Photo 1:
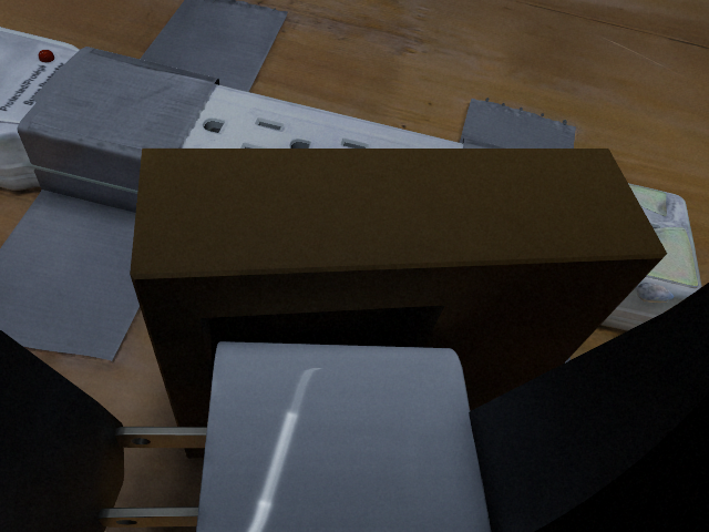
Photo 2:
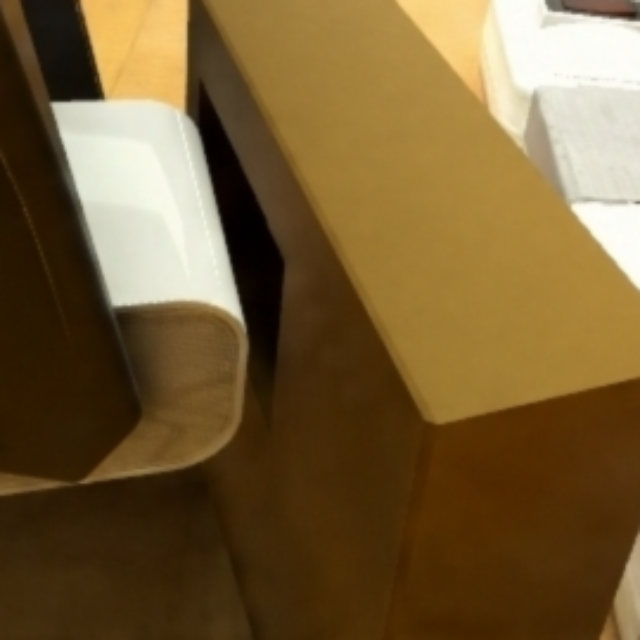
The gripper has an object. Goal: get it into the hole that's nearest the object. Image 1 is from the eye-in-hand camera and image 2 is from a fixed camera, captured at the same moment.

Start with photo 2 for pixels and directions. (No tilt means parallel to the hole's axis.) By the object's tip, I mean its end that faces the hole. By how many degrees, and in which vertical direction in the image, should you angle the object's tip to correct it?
4° up
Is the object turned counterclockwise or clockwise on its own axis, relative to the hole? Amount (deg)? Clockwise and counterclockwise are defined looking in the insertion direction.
Clockwise, 1 degree
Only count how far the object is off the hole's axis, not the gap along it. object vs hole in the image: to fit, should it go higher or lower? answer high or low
high
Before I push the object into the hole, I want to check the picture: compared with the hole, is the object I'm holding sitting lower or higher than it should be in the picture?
lower
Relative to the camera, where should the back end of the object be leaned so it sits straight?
Toward the camera
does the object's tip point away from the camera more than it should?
no
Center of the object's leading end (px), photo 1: (331, 363)
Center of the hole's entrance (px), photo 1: (320, 349)
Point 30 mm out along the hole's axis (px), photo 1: (340, 516)
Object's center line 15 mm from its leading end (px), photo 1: (333, 440)
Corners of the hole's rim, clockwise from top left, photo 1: (200, 318), (444, 305), (411, 373), (211, 388)
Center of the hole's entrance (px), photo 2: (232, 244)
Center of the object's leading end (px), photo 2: (220, 267)
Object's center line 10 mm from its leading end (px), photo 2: (140, 274)
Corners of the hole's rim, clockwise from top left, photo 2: (199, 75), (285, 259), (270, 433), (194, 232)
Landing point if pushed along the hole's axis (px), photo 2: (236, 265)
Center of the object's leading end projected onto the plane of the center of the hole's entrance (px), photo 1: (330, 353)
